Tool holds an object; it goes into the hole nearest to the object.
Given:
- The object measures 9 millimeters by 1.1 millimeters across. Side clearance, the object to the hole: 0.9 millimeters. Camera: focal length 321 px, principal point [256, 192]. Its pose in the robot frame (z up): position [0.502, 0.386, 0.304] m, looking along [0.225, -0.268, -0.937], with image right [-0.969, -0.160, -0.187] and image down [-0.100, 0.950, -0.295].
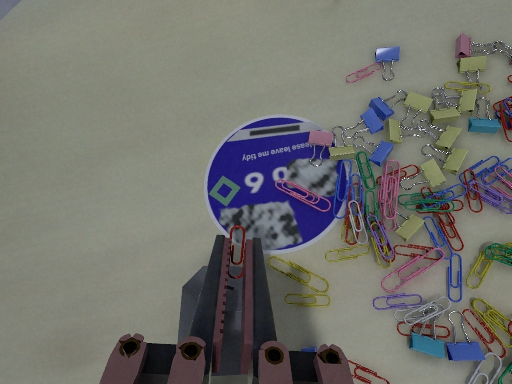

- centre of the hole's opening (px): [225, 286]
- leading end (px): [234, 278]
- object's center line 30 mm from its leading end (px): [239, 231]
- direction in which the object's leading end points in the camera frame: [-0.10, 0.88, 0.46]
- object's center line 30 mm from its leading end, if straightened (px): [242, 227]
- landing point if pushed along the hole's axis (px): [231, 300]
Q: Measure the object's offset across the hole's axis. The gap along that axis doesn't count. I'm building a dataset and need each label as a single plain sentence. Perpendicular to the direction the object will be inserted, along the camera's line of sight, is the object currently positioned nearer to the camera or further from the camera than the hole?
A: It is positioned nearer to the camera.
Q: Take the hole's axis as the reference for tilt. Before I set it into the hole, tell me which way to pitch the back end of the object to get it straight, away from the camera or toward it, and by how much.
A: Away from the camera by 8°
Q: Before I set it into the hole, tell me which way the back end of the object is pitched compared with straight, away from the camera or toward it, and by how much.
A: Toward the camera by 8°
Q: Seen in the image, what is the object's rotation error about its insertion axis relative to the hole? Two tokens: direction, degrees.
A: anticlockwise 23
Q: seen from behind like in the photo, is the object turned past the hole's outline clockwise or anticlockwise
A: anticlockwise
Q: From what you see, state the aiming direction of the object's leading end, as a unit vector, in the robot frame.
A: [0.11, 0.73, -0.68]
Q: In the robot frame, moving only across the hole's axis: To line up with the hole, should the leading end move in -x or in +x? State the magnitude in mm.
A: +x, 7 mm
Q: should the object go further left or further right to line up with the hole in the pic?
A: further left
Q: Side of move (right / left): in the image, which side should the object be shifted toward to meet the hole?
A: Left
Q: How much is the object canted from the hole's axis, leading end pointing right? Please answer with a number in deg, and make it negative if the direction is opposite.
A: 3
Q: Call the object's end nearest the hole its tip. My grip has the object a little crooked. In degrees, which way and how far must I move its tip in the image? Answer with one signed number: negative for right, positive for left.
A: 3°
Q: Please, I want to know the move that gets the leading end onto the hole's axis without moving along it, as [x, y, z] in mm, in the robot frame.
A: [7.1, -6.4, -7.9]
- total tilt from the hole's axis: 9°
